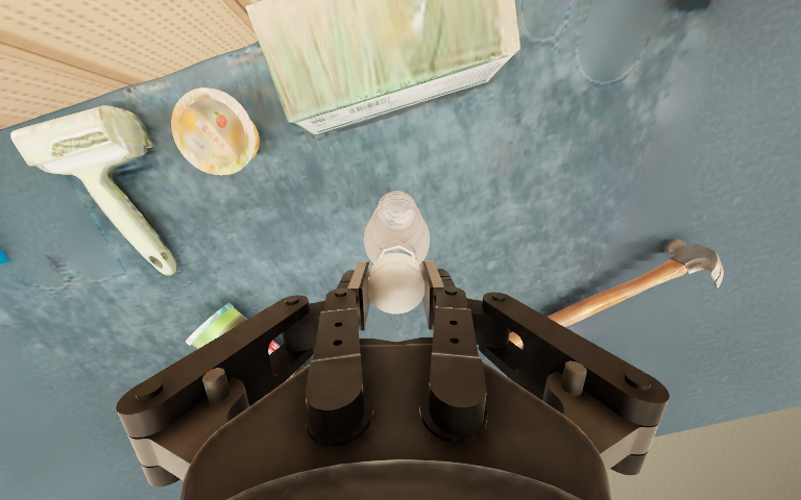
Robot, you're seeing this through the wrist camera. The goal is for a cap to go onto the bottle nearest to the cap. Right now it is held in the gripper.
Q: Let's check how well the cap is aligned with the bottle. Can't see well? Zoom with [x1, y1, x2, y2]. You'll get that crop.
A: [350, 220, 460, 330]
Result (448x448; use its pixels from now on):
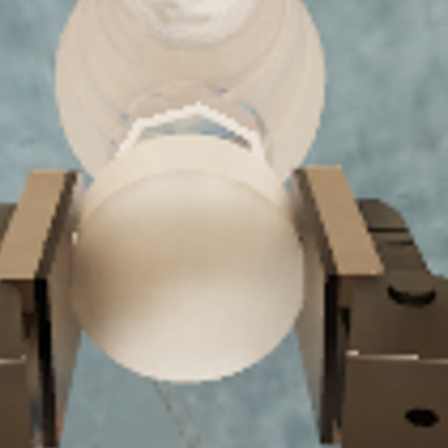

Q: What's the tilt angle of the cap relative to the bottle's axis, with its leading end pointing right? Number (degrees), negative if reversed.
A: 0

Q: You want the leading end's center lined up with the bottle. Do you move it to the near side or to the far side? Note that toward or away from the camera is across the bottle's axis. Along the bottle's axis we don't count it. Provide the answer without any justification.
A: Near side

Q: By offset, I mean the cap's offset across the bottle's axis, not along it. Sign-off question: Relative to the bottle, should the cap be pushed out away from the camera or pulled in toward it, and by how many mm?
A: In toward the camera, 3.7 mm

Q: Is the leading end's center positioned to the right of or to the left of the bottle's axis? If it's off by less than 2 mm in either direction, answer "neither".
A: neither

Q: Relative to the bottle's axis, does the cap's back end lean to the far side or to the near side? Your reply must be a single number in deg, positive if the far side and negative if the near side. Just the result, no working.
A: 3

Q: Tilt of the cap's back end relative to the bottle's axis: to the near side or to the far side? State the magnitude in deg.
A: 3 deg to the far side
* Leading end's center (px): [187, 236]
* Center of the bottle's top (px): [189, 184]
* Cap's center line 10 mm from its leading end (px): [187, 268]
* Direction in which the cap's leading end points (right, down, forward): [-0.01, -0.33, 0.94]
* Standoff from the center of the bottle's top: 10.9 mm
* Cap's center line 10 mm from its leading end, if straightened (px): [186, 264]
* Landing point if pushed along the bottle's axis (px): [187, 208]
